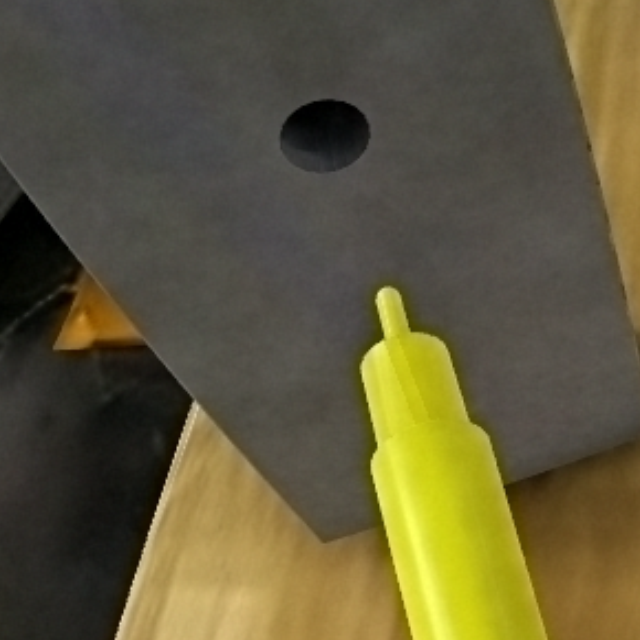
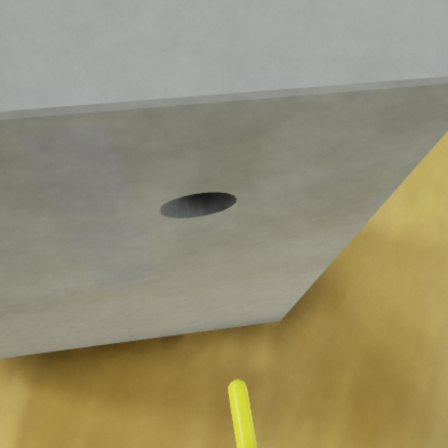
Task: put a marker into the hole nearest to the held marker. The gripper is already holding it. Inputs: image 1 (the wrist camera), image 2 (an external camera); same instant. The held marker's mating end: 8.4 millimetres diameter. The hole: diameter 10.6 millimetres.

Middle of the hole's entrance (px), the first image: (325, 137)
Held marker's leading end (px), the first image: (386, 290)
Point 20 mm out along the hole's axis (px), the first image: (347, 254)
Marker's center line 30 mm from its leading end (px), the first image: (453, 547)
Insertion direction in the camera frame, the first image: [-0.19, -0.69, 0.69]
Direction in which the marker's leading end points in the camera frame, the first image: [-0.21, -0.69, 0.69]
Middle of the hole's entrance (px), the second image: (198, 205)
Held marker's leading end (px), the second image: (235, 379)
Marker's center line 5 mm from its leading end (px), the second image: (242, 419)
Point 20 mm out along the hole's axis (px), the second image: (219, 354)
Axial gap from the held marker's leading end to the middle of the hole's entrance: 23 mm
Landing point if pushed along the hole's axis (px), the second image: (211, 212)
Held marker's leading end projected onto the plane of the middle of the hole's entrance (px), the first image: (354, 153)

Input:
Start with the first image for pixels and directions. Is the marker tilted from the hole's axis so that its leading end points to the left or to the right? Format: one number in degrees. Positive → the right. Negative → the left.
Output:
-1

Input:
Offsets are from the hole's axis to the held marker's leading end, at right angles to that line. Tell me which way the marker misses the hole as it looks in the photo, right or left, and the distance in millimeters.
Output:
Right, 3 millimeters

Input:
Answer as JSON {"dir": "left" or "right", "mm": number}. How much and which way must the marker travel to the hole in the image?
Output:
{"dir": "left", "mm": 3}

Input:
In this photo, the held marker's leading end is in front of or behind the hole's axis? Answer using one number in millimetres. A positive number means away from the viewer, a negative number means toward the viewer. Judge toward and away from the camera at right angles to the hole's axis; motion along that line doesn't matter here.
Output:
+3

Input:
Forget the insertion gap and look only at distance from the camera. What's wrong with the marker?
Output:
Too far from the camera.

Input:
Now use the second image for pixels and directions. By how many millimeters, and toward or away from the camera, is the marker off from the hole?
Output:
4 mm away from the camera.

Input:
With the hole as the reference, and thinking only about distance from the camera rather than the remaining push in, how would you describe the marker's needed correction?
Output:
Closer to the camera
